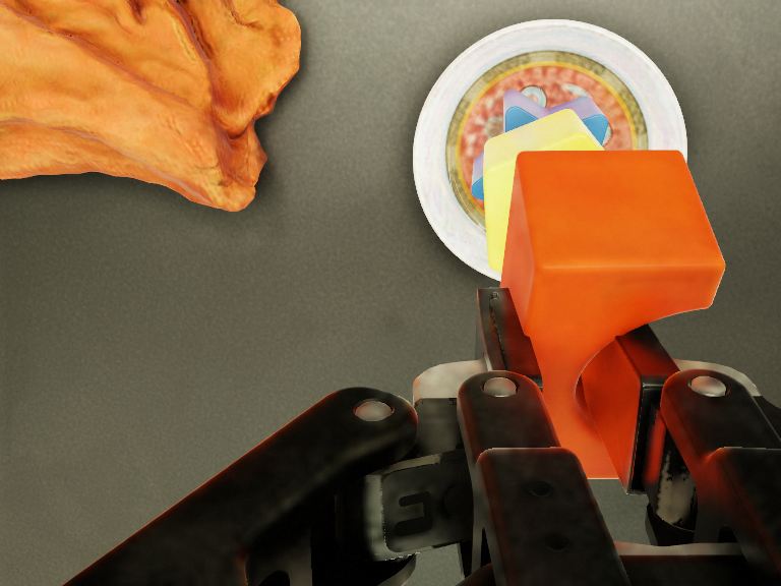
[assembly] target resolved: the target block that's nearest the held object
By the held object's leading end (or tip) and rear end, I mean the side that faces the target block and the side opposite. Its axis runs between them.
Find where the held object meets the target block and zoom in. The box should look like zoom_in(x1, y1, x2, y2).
zoom_in(360, 60, 780, 480)
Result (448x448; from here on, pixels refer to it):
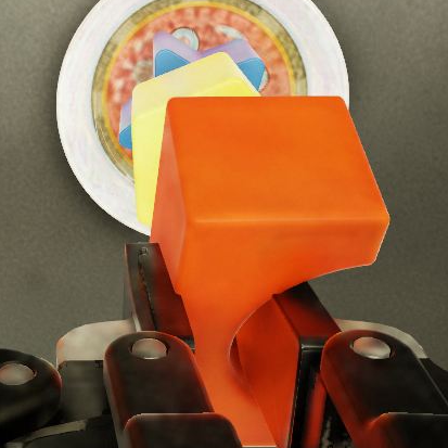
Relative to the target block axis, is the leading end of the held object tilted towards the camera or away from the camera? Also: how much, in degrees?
27 deg towards
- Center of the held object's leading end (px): (228, 224)
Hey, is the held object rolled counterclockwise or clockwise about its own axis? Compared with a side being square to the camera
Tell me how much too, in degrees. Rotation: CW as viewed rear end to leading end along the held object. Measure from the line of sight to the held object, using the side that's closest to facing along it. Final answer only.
17 deg clockwise
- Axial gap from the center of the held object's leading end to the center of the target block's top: 43.6 mm
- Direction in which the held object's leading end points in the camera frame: [-0.01, -0.72, 0.69]
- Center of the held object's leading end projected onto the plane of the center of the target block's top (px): (214, 164)
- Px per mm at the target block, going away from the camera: 4.2
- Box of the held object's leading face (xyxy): [137, 92, 345, 327]
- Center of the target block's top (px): (211, 167)
